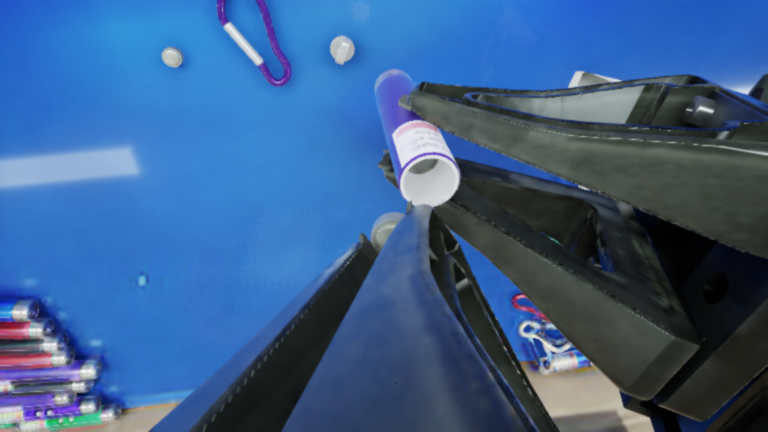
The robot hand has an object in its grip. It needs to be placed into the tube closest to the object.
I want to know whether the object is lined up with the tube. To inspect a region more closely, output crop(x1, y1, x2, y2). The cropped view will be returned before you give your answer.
crop(280, 90, 510, 320)
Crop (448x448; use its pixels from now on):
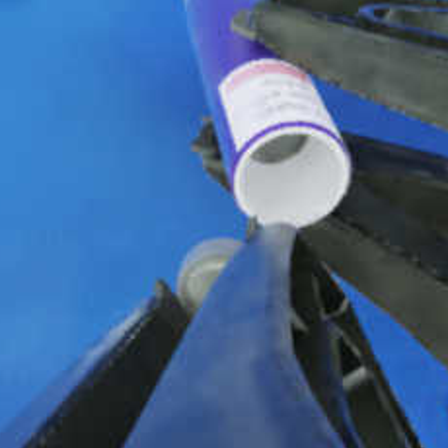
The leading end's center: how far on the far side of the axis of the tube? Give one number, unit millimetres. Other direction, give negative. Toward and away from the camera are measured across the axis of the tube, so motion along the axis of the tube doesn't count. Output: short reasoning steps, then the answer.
Leading end at (225, 277), tube at (291, 179)
Gap along the axis ≈ 10.9 mm
Pushed straight in, it lands at (212, 219)
Its miss has a component of 14.5 px further from the camera
Scale that way ≈ 8.14 px/mm
Offset = 14.5 / 8.14 = 1.8 mm
Final answer: 1.8
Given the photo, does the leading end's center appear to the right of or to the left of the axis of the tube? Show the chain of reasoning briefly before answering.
Leading end at (225, 277), tube at (291, 179)
Gap along the axis ≈ 10.9 mm
Pushed straight in, it lands at (212, 219)
Its miss has a component of 87.5 px to the left
Scale that way ≈ 9.51 px/mm
Offset = 87.5 / 9.51 = 9.2 mm
Final answer: Left
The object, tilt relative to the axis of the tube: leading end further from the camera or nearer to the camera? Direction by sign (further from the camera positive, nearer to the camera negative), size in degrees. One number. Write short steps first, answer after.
Leading end at (225, 277)
10 mm back along its center line: (214, 334)
If it were straight, that would be at (240, 342)
The difference has a component of 13.6 px nearer to the camera
At about 9.08 px/mm, that's 13.6 / 9.08 = 1.5 mm
Its tail end leans asin(1.5 / 10) = 9° that way, so its leading end points further from the camera
Final answer: 9
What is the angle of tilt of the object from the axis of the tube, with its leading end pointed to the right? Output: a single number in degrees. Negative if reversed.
10
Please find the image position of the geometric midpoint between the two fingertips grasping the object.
(242, 309)
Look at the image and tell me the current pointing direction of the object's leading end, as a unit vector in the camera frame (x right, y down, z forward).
[0.11, -0.46, 0.88]
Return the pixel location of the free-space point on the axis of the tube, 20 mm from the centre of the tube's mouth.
(336, 289)
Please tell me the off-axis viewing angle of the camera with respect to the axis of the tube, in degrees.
31°
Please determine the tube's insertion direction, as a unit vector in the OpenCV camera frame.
[-0.11, -0.54, 0.84]
